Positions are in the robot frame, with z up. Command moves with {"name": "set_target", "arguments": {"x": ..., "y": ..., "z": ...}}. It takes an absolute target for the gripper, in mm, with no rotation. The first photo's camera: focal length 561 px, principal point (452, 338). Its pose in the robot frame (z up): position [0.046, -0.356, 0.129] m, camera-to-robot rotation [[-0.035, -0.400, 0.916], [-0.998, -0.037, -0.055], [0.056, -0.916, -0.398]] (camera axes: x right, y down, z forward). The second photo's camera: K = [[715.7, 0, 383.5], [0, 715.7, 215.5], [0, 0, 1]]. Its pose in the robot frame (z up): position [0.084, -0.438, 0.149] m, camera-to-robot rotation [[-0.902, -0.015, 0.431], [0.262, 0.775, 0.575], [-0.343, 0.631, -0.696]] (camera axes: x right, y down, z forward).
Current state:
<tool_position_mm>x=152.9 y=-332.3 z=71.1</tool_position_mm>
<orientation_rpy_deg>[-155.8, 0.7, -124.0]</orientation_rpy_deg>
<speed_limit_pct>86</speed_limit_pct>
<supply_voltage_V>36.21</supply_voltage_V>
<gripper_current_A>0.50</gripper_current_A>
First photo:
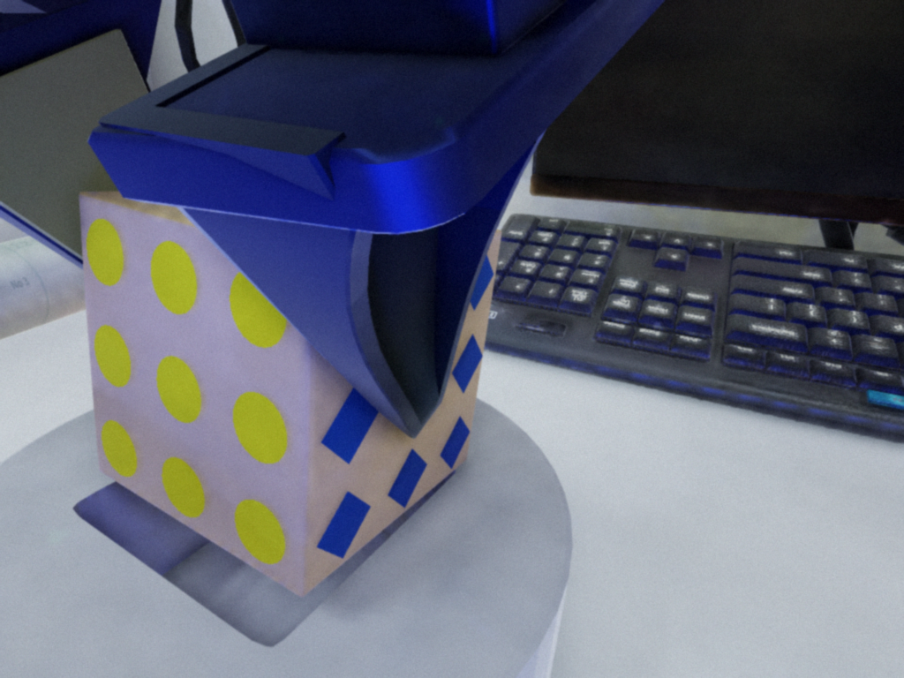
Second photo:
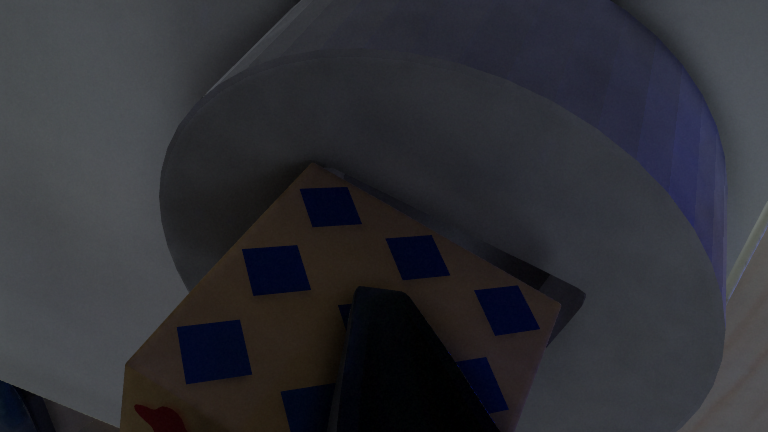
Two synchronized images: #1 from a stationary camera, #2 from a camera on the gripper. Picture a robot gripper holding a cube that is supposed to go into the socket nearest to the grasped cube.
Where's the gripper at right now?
x=152.9 y=-332.3 z=71.1
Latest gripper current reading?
0.50 A
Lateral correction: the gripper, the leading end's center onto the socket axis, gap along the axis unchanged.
{"name": "set_target", "arguments": {"x": 151.9, "y": -328.0, "z": 71.1}}
